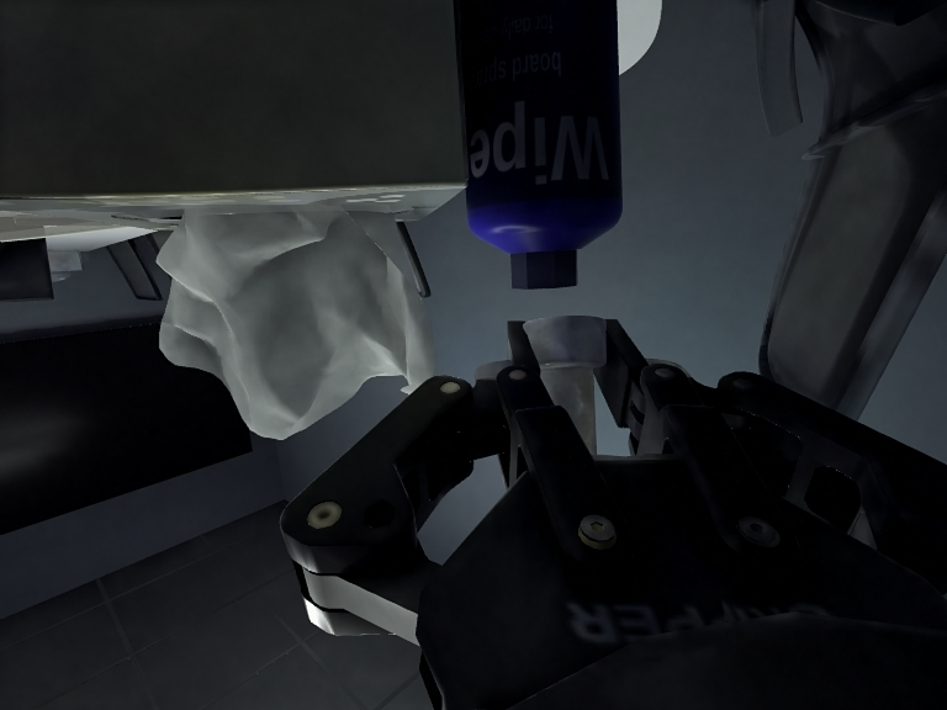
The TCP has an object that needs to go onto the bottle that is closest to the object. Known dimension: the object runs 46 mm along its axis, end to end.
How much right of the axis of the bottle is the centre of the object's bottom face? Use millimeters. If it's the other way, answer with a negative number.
5.9

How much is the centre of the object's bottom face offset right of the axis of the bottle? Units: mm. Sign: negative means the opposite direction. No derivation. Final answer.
5.9

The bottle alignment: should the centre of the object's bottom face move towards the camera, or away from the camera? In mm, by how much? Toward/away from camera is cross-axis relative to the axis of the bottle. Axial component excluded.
Can't tell exactly from this view: somewhere between 13.0 mm towards and 10.0 mm away. I'd look again from closer, or from another side.

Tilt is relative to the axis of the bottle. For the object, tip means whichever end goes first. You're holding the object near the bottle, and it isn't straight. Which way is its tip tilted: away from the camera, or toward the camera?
away

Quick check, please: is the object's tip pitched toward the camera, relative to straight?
No

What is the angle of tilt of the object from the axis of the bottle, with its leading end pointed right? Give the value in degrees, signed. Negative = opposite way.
-1
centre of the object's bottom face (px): [563, 323]
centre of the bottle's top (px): [545, 286]
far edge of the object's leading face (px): [563, 330]
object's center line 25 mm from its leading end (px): [566, 395]
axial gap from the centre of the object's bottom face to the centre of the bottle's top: 13.1 mm
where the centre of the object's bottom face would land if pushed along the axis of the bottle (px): [562, 285]
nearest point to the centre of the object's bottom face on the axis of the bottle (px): [546, 323]
